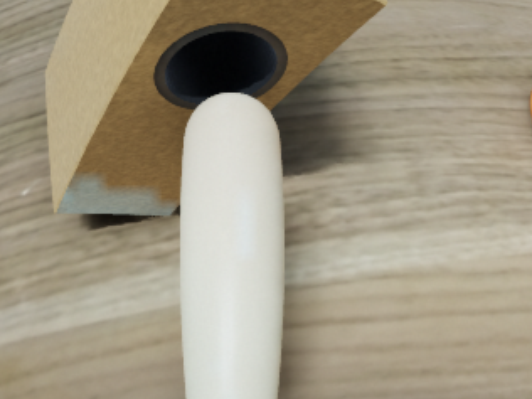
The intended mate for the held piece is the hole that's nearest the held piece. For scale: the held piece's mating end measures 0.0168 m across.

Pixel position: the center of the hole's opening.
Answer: (221, 70)
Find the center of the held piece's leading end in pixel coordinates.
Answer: (231, 100)
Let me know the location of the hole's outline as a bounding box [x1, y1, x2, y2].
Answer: [165, 30, 277, 104]
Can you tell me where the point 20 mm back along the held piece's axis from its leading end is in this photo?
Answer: (232, 200)
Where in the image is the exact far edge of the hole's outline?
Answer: (230, 101)
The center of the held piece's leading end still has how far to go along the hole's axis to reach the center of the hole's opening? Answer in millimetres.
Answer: 7.6 mm
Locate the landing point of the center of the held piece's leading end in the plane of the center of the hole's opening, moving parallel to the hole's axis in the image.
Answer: (223, 71)
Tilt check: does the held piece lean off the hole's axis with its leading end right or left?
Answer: Right
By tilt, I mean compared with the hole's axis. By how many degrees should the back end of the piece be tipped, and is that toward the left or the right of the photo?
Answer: 12°, toward the right.
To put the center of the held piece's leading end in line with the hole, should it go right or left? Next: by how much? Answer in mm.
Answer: 0.2 mm left
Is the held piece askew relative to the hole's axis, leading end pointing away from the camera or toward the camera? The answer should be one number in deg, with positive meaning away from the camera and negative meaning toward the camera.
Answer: -3
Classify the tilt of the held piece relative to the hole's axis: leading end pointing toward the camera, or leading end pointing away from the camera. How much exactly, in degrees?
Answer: 3° toward
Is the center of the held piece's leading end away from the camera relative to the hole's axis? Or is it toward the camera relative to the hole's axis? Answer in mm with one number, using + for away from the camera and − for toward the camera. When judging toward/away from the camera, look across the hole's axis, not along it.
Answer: +0.3
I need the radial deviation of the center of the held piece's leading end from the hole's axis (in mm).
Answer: 0.4
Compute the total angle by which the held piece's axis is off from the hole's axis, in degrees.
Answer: 13
